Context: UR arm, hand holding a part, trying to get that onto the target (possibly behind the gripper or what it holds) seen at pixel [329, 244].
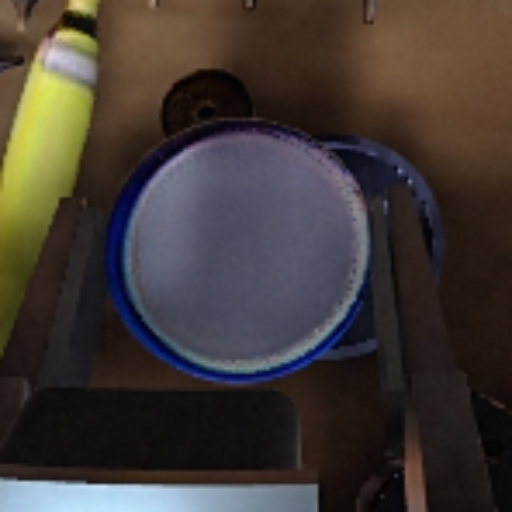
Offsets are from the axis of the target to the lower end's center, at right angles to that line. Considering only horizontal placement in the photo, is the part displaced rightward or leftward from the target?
It's displaced leftward.
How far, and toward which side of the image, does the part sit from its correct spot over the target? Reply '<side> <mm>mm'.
left 15.0mm
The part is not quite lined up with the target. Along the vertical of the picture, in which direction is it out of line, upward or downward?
Downward
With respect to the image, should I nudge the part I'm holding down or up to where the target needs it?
up
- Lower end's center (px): [239, 251]
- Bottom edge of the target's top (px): [331, 359]
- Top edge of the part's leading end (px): [239, 127]
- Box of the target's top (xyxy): [214, 132, 445, 359]
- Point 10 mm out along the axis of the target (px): [327, 236]
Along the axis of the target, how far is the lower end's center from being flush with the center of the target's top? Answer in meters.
Can't tell exactly when looking along the axis: roughly 0.0020 to 0.0220 m. A side view would help.
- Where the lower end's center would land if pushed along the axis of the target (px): [252, 265]
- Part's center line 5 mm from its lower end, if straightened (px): [235, 247]
